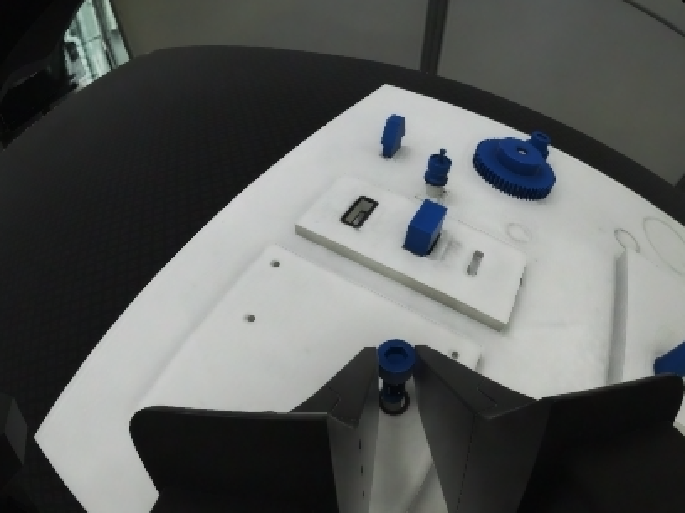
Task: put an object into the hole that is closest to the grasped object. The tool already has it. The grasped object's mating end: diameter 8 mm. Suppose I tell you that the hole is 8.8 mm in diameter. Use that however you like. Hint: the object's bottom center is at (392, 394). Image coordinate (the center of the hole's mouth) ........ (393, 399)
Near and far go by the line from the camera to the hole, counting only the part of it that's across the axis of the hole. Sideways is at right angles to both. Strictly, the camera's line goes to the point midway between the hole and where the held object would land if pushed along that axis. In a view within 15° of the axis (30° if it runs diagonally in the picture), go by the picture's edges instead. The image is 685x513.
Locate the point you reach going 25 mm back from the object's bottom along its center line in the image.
(395, 359)
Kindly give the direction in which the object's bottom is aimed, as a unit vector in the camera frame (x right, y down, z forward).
[0.03, 0.68, 0.73]
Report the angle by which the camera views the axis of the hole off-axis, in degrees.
16.9°
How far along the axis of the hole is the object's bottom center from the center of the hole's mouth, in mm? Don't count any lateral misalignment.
1 mm
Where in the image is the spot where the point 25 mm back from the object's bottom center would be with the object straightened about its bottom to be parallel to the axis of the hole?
(403, 372)
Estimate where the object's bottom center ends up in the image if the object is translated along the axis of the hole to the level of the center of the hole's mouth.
(392, 395)
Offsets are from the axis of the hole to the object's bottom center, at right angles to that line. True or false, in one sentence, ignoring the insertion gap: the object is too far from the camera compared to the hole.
True, it is too far from the camera.
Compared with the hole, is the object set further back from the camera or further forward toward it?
Further back
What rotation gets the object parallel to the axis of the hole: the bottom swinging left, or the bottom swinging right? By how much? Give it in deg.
Left, 9.3°
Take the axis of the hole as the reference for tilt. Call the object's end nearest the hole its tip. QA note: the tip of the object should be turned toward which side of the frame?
Left
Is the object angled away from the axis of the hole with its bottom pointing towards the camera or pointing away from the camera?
Towards
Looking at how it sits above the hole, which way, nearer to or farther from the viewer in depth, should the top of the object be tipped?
Toward the viewer
